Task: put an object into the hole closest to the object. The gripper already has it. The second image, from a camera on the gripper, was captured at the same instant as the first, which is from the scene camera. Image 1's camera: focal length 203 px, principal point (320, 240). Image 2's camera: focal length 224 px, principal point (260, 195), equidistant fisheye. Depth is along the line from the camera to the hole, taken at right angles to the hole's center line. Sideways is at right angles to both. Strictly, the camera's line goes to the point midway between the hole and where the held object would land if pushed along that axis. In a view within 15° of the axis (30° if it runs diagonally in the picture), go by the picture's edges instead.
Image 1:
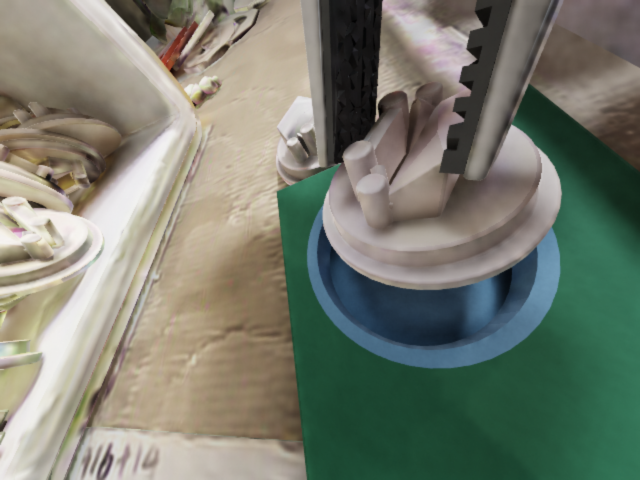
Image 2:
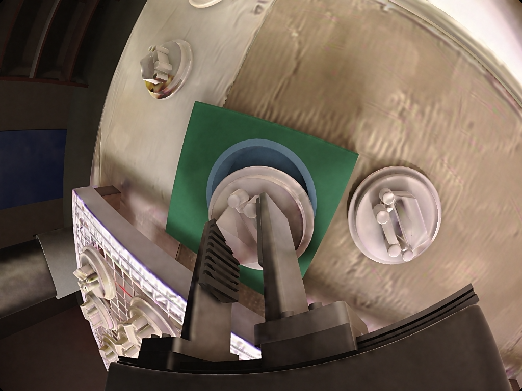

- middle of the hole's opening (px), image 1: (406, 240)
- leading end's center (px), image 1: (415, 197)
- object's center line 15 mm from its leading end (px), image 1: (412, 163)
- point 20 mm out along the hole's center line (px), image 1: (406, 215)
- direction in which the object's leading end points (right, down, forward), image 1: [0.40, 0.52, 0.75]
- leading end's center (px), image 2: (259, 219)
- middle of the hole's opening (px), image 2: (255, 200)
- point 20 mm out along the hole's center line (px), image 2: (240, 206)
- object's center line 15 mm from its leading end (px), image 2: (253, 227)
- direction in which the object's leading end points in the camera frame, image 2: [0.24, -0.20, 0.95]
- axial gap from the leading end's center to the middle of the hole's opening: 0.97 cm
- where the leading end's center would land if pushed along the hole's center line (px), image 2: (265, 216)
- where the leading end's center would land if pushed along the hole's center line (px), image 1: (414, 211)

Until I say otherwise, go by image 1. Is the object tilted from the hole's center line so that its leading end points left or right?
right

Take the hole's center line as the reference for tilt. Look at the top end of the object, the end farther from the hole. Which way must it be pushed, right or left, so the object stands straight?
Right

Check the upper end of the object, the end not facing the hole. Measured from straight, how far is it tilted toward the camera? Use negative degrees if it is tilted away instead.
-9°

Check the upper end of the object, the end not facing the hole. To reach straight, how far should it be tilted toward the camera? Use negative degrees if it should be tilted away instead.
9°

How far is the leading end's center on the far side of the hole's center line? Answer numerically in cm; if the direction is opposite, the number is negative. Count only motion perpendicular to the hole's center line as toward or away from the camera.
+1.25

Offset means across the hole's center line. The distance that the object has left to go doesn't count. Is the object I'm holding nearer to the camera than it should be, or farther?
It's farther than it should be.
